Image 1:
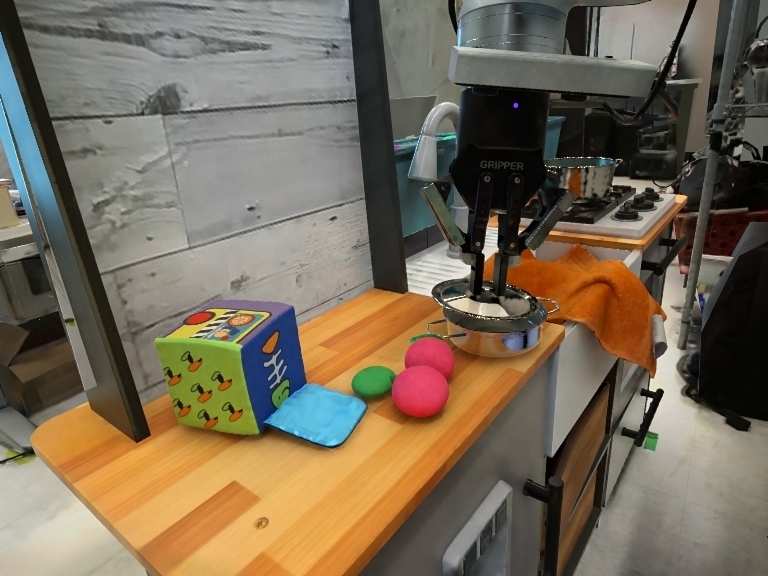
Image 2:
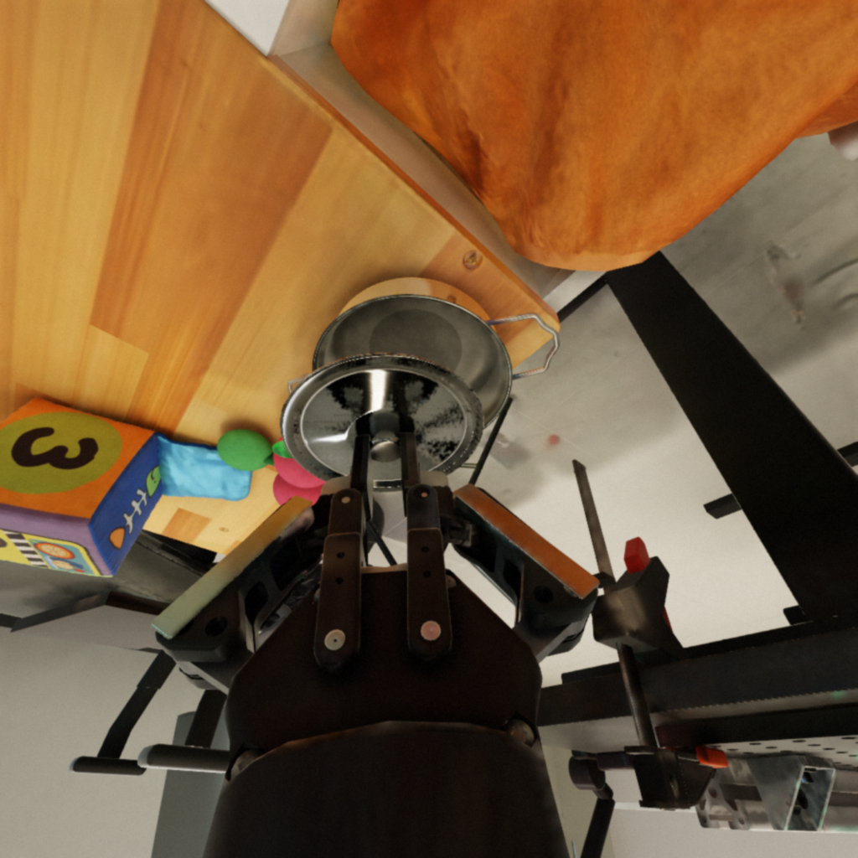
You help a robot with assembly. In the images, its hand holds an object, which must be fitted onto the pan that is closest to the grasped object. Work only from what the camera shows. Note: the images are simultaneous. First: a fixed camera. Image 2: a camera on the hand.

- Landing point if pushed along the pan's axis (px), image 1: (484, 317)
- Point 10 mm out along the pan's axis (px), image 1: (494, 300)
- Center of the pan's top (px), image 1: (494, 309)
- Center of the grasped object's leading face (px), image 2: (385, 431)
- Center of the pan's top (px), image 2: (412, 386)

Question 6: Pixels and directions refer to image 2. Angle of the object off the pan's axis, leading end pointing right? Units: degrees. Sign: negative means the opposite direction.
-7.2

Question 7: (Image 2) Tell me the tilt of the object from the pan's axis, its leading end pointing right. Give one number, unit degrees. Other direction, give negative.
-7.2
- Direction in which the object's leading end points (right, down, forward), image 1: [-0.06, 0.93, 0.36]
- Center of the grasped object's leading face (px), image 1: (484, 299)

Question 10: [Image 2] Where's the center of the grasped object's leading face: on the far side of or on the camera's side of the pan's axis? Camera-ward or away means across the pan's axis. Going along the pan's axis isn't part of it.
Far side

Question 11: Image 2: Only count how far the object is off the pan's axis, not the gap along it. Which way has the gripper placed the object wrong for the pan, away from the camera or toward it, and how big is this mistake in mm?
Away from the camera, 16.4 mm.
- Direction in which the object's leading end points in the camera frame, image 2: [-0.09, -0.73, 0.68]
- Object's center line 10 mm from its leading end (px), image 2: (385, 446)
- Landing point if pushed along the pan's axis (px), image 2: (388, 406)
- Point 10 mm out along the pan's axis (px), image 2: (411, 399)
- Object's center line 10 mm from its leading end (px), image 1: (485, 289)
